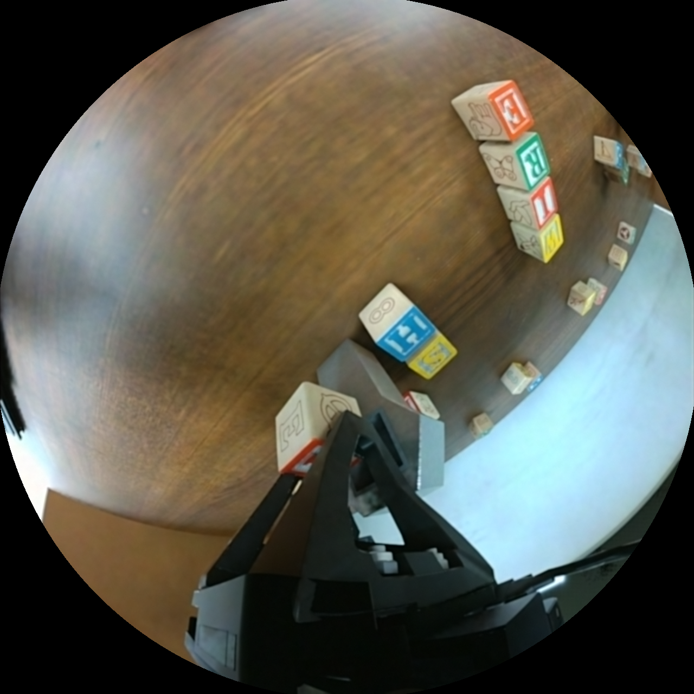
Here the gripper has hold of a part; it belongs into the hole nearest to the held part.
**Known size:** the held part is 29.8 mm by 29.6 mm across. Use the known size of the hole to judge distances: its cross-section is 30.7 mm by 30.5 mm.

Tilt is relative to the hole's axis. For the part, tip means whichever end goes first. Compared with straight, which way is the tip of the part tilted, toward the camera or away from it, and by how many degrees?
Toward the camera, 8°

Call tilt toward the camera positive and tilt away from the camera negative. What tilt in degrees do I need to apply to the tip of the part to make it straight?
-8°

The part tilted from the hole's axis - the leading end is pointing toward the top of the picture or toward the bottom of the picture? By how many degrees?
1 deg down

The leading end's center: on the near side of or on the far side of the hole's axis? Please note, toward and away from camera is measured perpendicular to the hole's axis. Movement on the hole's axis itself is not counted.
far side

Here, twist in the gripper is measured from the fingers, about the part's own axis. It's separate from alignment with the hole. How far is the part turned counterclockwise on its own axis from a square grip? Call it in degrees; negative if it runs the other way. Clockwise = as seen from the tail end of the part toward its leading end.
+1

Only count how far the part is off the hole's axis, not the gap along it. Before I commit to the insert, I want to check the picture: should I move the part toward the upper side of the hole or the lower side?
Move it toward the lower side in the picture.
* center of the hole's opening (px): [368, 452]
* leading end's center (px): [345, 440]
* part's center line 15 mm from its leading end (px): [319, 434]
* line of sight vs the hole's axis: 40 deg
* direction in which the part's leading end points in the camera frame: [0.78, 0.38, 0.50]
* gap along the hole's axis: 12.3 mm
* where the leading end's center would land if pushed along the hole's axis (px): [362, 443]
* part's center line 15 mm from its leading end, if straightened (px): [322, 435]
